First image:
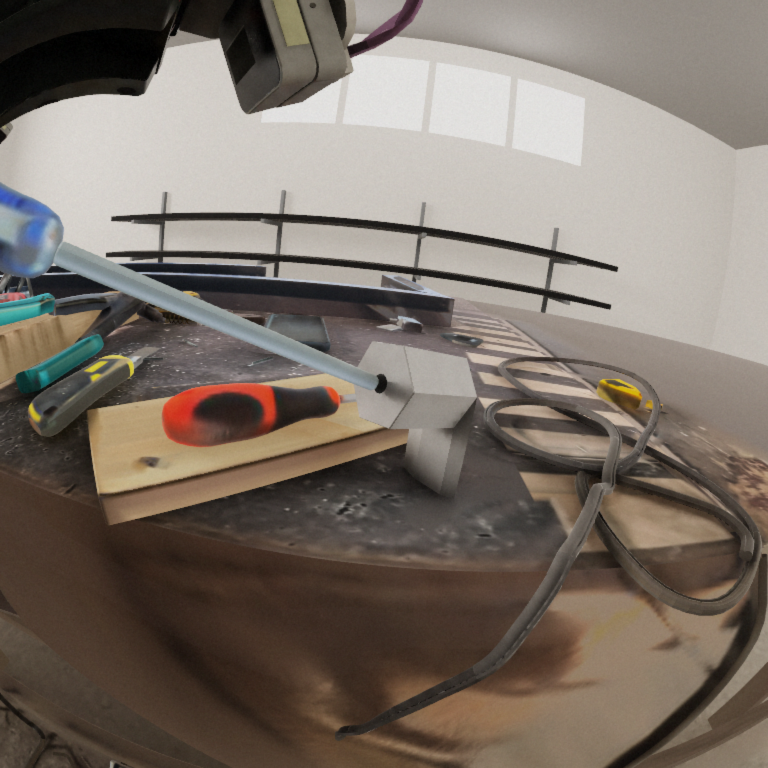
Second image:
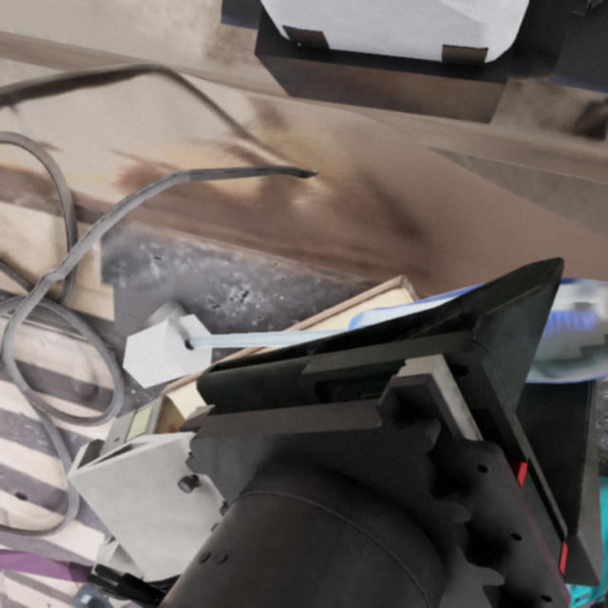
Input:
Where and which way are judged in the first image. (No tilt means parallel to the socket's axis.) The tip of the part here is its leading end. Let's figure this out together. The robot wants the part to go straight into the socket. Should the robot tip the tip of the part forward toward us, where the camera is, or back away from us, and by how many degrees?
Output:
Back away from us, 1.9 degrees.

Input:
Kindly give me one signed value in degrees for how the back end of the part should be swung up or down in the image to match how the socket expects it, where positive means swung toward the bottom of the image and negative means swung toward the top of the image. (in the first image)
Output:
+13.9°

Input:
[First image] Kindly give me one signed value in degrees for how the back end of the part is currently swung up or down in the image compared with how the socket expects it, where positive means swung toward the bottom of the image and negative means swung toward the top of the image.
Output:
-13.9°

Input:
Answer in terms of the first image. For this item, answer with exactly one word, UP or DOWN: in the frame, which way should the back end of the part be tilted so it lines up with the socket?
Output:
DOWN
